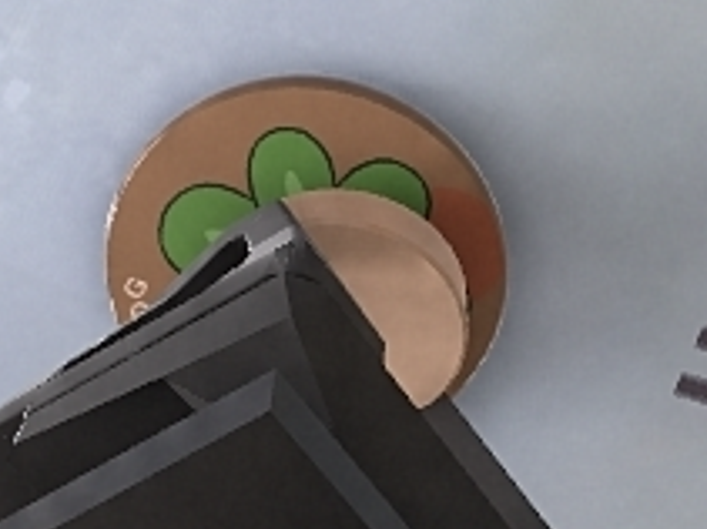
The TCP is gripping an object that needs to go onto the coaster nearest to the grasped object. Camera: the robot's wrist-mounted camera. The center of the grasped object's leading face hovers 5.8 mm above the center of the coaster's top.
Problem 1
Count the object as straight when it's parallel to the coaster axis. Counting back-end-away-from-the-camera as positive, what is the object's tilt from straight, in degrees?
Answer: 6.9 degrees
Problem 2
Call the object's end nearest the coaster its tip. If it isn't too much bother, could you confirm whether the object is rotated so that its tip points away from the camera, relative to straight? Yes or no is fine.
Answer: No
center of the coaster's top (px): (303,278)
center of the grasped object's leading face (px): (342,292)
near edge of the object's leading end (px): (366,188)
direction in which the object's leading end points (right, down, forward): [0.07, -0.35, 0.93]
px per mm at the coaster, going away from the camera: 3.8
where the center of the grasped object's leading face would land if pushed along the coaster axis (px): (345,280)
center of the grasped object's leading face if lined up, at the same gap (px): (300,291)
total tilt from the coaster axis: 6.9°
